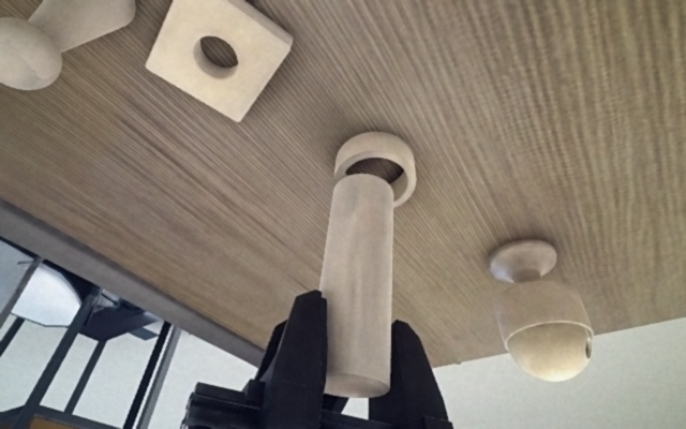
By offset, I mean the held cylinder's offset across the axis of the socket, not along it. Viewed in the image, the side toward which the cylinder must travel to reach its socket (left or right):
Right
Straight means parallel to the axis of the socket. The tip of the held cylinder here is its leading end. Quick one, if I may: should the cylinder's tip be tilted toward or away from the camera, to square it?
Away
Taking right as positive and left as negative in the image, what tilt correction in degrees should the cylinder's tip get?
-3°
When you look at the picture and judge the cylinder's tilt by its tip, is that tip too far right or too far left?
The tip is too far right.
